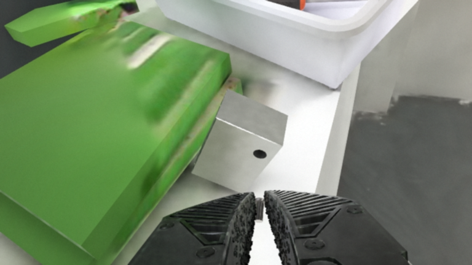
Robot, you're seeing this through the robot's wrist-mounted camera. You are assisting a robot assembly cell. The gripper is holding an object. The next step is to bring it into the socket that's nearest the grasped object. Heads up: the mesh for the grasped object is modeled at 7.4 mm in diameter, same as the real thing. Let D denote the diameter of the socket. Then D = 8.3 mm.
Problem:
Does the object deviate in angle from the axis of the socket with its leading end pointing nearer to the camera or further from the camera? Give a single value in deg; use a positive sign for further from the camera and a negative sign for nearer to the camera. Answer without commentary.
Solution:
-4
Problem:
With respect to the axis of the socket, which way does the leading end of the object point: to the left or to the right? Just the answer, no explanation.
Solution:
Left
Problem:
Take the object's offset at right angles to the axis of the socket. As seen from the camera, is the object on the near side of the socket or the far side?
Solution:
near
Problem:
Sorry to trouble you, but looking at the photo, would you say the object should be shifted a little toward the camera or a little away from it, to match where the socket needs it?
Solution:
away
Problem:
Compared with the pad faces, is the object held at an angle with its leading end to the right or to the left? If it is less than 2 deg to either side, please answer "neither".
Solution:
Right
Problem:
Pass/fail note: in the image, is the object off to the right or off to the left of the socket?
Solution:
Off to the right
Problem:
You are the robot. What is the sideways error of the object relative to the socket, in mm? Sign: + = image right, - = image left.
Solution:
+5.5 mm
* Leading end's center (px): (260, 199)
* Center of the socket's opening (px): (259, 154)
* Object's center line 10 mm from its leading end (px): (258, 219)
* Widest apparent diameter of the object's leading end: 15 px
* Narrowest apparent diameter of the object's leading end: 7 px
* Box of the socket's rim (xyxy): [253, 149, 266, 158]
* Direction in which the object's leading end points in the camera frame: [0.11, -0.78, 0.62]
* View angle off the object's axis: 64 deg
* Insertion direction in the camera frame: [0.23, -0.71, 0.66]
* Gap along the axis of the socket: 35.1 mm
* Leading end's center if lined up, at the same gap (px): (247, 205)
